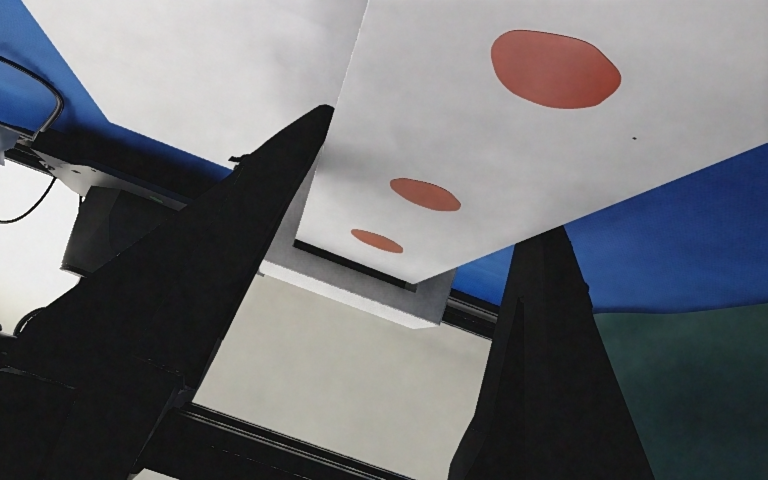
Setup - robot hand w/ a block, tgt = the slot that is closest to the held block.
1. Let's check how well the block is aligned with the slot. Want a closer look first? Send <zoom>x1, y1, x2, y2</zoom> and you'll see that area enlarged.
<zoom>250, 30, 580, 360</zoom>
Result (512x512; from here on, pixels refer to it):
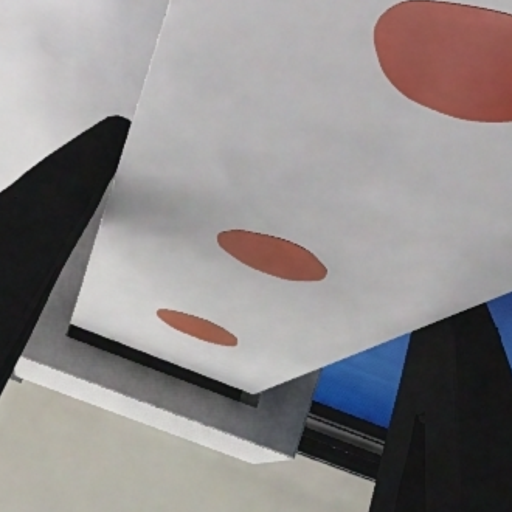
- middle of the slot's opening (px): (173, 340)
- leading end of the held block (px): (172, 332)
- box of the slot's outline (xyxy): [65, 272, 277, 408]
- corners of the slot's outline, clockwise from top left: (90, 272), (277, 345), (256, 408), (65, 335)
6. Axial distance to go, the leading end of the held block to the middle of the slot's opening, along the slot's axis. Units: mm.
Hard to tell when looking along the axis: roughly 0 to 23 mm. A side view would settle it.
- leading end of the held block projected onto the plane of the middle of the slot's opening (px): (169, 336)
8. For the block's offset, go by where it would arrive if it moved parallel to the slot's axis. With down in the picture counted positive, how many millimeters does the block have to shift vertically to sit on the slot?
1.3 mm
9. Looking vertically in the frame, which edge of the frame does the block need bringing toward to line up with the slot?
The bottom edge
